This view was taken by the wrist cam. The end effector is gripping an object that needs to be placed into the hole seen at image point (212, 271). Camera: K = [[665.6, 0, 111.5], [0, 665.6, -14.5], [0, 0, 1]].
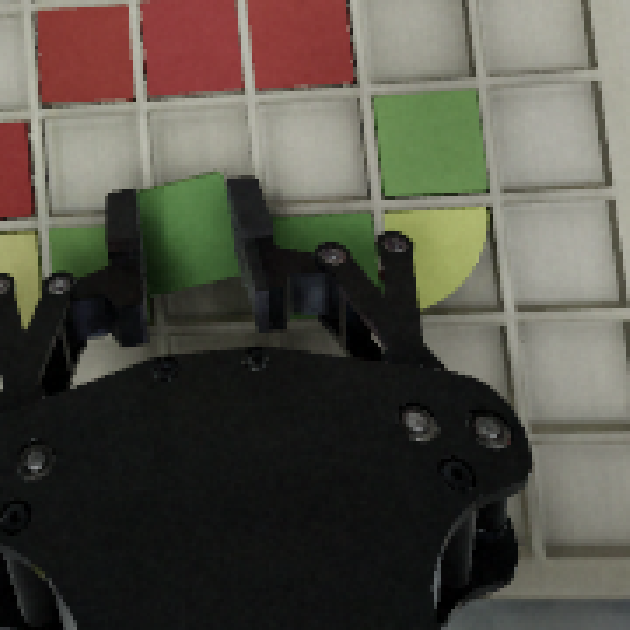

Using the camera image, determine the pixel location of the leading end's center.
(185, 230)

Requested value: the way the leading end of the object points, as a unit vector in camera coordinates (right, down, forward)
[0.05, 0.10, 0.99]

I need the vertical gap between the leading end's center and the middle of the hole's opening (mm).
3.2

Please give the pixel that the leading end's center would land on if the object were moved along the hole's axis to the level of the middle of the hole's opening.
(185, 226)

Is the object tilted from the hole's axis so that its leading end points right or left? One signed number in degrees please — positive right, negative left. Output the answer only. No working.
-4

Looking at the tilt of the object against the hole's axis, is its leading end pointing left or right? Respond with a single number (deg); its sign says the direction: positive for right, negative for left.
-4

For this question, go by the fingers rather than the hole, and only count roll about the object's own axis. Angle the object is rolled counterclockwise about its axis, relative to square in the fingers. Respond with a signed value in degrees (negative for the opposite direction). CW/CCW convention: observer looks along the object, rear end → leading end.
8

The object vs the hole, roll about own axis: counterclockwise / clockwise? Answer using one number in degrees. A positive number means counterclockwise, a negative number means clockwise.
10

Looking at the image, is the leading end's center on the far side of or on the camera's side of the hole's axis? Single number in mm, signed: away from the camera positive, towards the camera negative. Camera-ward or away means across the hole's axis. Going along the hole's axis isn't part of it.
-11.8

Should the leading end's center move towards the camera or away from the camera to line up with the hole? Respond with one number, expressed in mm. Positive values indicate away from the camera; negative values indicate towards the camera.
11.8

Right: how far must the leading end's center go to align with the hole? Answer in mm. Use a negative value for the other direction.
6.2

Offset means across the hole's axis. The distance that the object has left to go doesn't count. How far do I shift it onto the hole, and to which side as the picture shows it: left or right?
6.2 mm to the right
